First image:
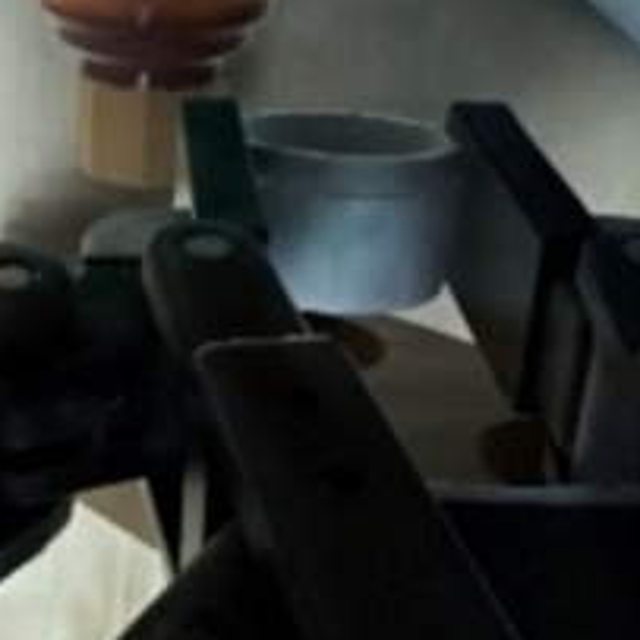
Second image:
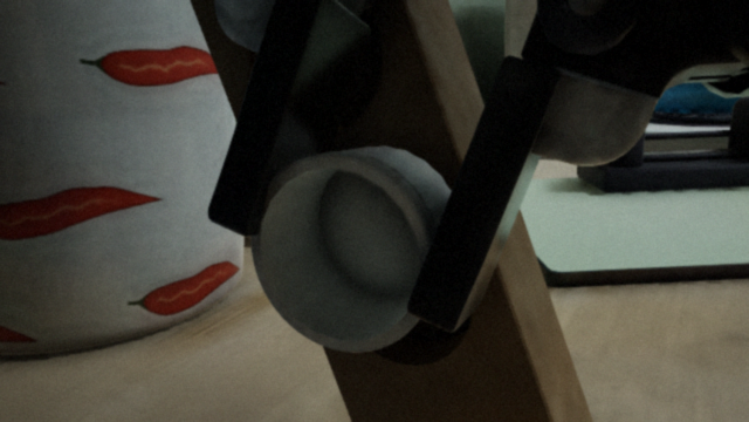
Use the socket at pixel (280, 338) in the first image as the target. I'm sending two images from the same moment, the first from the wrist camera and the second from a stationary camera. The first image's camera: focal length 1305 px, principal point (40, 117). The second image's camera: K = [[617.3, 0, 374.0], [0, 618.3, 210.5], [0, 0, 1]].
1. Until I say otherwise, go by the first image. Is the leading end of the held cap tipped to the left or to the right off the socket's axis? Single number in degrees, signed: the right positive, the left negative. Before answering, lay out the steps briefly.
Leading end at (330, 282)
10 mm back along its center line: (335, 207)
If it were straight, that would be at (335, 206)
The difference has a component of 0.4 px to the left
At about 8.08 px/mm, that's 0.4 / 8.08 = 0.0 mm
Its rear end leans asin(0.0 / 10) = 0° that way
Answer: 0

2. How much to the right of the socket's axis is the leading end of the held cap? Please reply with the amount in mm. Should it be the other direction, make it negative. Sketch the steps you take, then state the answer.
Leading end at (330, 282), socket at (280, 338)
Gap along the axis ≈ 14.5 mm
Pushed straight in, it lands at (322, 390)
Its miss has a component of 44.7 px to the right
Scale that way ≈ 7.42 px/mm
Offset = 44.7 / 7.42 = 6.0 mm
Answer: 6.0

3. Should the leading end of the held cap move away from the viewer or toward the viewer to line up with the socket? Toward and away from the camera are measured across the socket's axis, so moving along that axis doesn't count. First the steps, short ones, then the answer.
The first image: leading end at (330, 282), socket at (280, 338)
The second image: leading end at (387, 224), socket at (400, 297)
Let g be the gap along the axis, d the offset away from the first image's camera, and s the offset to the right in the first image
s ≈ 6.0 mm
In the first image it looks 7.6 mm out along the axis: 0.95 g + 0.32 d - 0.01 s = 7.6
In the second image it looks -7.0 mm out along the axis: 0.52 g + 0.83 d + 0.21 s = -7.0
Solving: g = 14.5 mm, d = -19.0 mm
Answer: away
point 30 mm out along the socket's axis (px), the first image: (294, 134)
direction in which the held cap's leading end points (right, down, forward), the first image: [-0.02, 0.98, 0.19]
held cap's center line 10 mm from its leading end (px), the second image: (363, 239)
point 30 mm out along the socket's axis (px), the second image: (330, 364)
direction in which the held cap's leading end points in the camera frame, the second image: [0.40, -0.22, 0.89]
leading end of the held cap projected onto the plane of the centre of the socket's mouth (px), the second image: (417, 205)

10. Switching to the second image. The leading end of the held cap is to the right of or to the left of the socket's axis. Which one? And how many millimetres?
right, 3.3 mm

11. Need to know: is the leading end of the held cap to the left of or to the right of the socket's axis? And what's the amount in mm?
right, 3.3 mm
